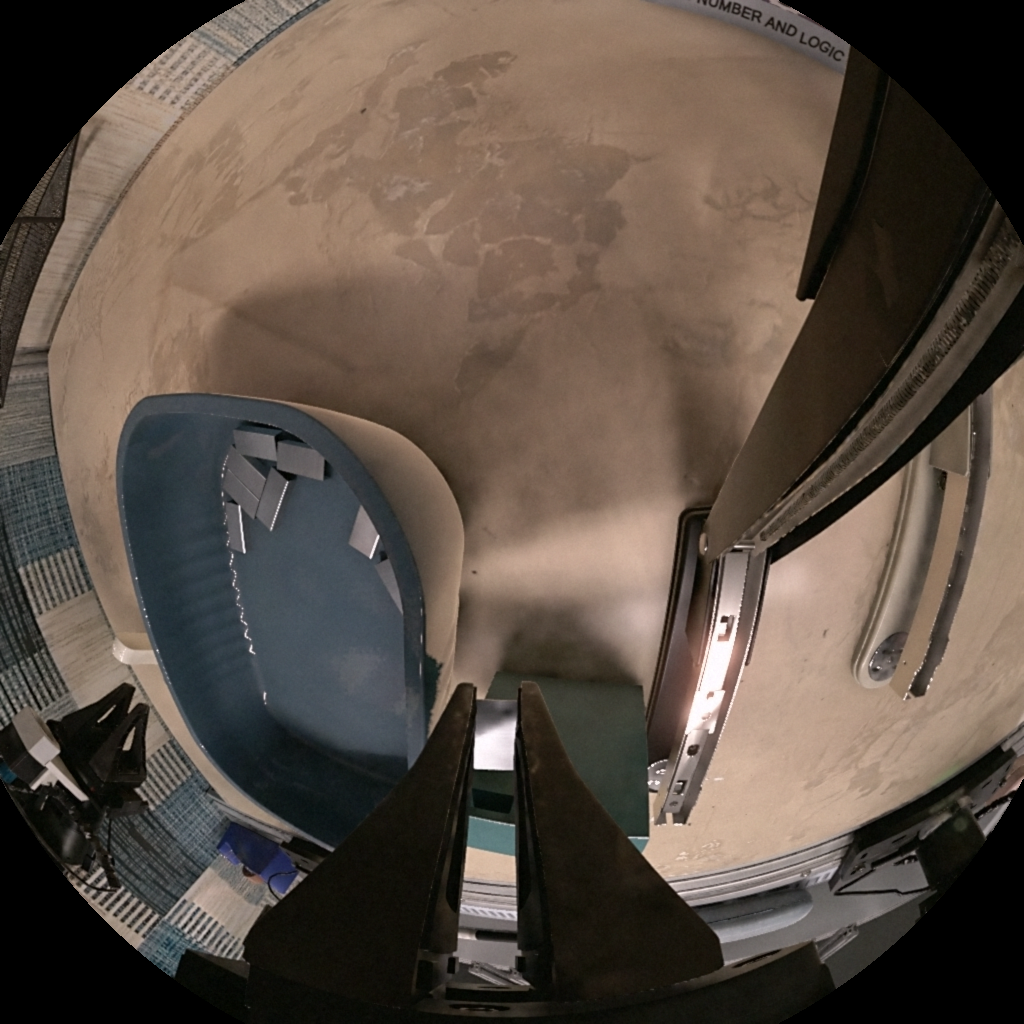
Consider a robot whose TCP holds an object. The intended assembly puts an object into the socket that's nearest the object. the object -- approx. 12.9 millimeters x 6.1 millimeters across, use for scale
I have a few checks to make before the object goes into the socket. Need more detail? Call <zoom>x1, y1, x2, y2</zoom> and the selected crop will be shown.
<zoom>450, 650, 620, 820</zoom>
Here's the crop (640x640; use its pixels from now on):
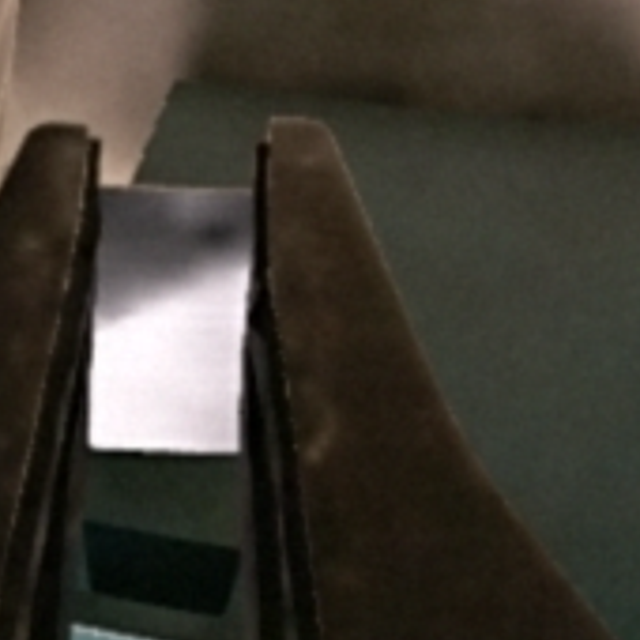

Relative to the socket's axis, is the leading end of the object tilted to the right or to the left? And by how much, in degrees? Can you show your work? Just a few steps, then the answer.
Leading end at (170, 422)
20 mm back along its center line: (179, 235)
If it were straight, that would be at (162, 251)
The difference has a component of 17.7 px to the right
At about 14.25 px/mm, that's 17.7 / 14.25 = 1.2 mm
Its tail end leans asin(1.2 / 20) = 3° that way, so its leading end points to the left
=> left, 3 degrees

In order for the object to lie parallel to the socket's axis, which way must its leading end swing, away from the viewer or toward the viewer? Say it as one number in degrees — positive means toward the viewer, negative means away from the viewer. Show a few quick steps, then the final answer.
If it were straight, the object would be seen about 38° from end-on
It's seen about 43° from end-on
Its tail end leans 43 - 38 = 5° away from the viewer, so its leading end points toward the viewer
=> -5

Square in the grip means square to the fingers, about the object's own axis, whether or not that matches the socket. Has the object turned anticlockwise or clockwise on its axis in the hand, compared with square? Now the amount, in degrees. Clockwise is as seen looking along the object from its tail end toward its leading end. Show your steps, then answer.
Across its leading end, its midline runs from (87, 418) to (253, 424)
Square in the fingers, that would run from (87, 417) to (253, 425)
So it's rolled about 1° anticlockwise
=> anticlockwise, 1 degree

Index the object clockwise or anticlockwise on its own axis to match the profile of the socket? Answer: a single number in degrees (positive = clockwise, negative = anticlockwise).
+14

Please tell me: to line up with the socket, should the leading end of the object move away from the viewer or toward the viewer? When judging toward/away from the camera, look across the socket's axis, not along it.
toward

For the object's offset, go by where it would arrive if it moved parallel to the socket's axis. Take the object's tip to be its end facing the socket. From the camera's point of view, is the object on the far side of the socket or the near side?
The far side

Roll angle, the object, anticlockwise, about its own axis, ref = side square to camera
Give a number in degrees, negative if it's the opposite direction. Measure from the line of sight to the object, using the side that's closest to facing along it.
+1
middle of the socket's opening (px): (150, 568)
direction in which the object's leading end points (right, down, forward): [-0.05, 0.98, 0.18]

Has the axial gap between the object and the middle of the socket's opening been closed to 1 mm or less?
no
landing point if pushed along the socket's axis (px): (175, 536)
